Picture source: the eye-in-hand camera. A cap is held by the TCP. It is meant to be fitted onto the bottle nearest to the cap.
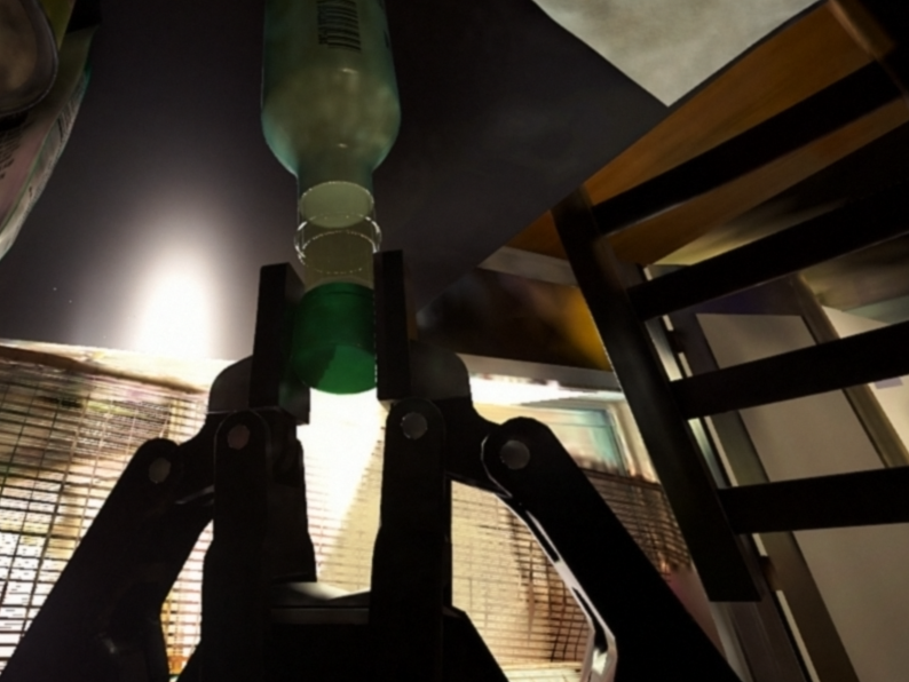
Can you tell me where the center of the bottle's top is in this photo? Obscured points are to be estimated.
(341, 293)

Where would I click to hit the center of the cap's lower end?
(344, 312)

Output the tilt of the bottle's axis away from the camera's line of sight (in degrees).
62°

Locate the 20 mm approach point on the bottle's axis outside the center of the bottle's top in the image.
(345, 359)

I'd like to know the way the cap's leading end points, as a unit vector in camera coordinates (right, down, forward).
[0.05, -0.75, 0.65]

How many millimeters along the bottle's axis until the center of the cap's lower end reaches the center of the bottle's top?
8.0 mm

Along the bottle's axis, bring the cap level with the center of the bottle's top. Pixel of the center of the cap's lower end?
(342, 286)

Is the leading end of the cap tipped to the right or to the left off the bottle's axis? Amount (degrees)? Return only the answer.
Right, 6°

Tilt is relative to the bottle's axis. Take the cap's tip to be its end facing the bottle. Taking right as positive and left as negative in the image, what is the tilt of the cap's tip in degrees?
6°

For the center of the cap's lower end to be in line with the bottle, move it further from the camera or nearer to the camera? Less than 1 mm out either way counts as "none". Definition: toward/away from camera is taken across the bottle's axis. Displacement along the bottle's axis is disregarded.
Further

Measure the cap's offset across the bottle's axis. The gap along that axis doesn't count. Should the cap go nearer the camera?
No

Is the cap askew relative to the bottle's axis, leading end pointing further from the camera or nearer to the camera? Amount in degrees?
Further, 13°

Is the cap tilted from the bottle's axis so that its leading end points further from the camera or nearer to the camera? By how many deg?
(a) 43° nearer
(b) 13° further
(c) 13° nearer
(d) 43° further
b
